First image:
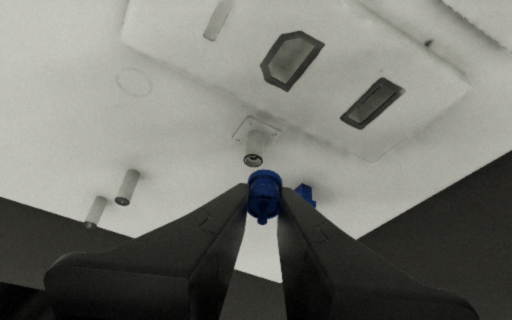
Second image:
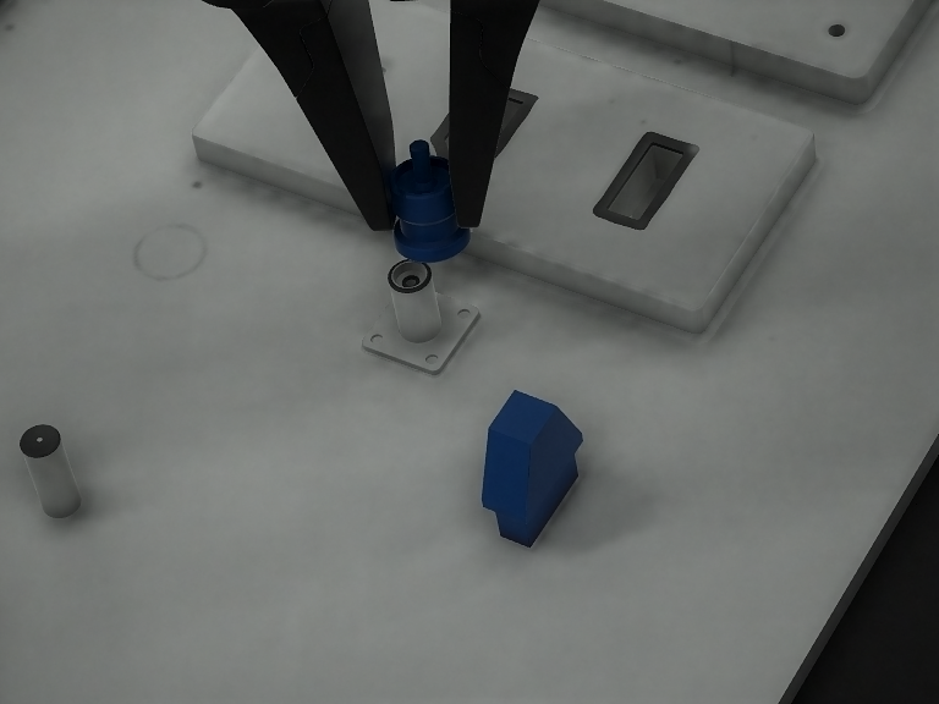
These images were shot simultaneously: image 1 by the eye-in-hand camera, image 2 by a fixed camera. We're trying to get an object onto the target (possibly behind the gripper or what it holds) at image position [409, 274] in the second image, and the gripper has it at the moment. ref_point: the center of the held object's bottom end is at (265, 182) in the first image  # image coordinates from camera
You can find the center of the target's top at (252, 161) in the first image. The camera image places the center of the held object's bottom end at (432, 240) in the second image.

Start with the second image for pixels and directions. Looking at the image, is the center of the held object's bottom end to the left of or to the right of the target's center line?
right
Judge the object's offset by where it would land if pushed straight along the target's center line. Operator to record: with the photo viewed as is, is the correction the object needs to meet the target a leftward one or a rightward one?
Leftward
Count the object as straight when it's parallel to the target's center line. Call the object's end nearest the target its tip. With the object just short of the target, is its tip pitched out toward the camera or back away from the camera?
Out toward the camera
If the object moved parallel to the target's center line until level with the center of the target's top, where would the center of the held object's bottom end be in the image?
(440, 275)
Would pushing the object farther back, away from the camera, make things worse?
No
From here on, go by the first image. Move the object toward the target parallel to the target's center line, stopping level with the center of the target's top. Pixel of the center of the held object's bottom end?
(266, 163)
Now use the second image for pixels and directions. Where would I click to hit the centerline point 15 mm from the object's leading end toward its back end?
(422, 176)
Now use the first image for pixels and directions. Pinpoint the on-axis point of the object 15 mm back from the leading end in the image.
(262, 208)
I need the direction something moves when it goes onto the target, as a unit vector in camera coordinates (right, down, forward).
[0.08, -0.75, 0.66]
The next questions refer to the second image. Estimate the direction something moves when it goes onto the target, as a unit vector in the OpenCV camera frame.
[0.13, 0.63, 0.76]
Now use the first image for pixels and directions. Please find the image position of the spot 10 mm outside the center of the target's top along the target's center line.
(250, 179)
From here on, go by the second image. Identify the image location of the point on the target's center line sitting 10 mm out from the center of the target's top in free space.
(401, 240)
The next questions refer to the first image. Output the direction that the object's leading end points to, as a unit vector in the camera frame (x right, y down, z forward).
[0.08, -0.61, 0.79]
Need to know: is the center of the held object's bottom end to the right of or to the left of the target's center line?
right
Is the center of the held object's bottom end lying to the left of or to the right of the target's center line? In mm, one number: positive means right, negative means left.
6.0
